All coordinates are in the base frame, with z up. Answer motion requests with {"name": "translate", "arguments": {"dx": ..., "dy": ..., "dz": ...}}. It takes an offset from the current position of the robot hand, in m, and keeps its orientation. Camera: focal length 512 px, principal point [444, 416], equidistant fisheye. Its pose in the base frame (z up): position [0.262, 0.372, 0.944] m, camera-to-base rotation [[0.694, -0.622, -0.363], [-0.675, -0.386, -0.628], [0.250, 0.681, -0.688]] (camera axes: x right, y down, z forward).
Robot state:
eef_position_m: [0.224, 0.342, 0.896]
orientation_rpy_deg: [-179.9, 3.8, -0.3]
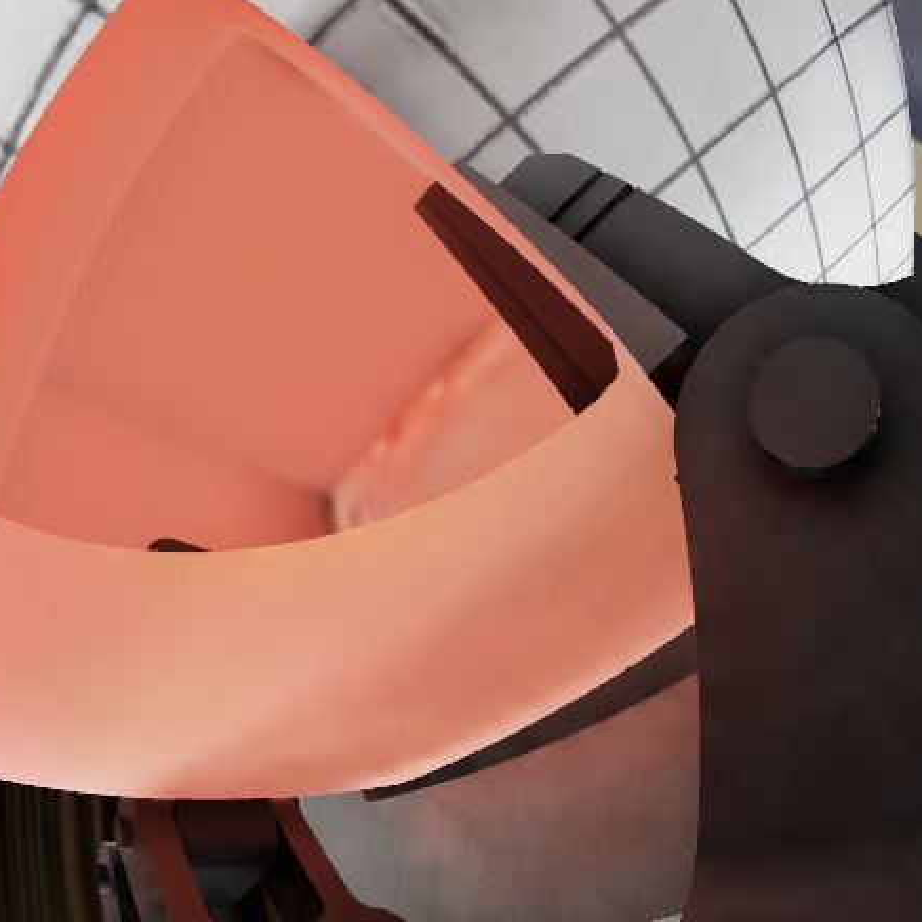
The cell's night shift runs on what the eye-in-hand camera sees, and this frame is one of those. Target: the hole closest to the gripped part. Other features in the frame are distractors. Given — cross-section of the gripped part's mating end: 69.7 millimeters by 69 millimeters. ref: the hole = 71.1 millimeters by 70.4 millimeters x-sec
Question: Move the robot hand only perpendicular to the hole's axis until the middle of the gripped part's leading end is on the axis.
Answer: {"name": "translate", "arguments": {"dx": -0.009, "dy": 0.000, "dz": 0.003}}
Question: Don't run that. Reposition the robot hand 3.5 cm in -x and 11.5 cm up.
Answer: {"name": "translate", "arguments": {"dx": -0.035, "dy": 0.000, "dz": 0.115}}
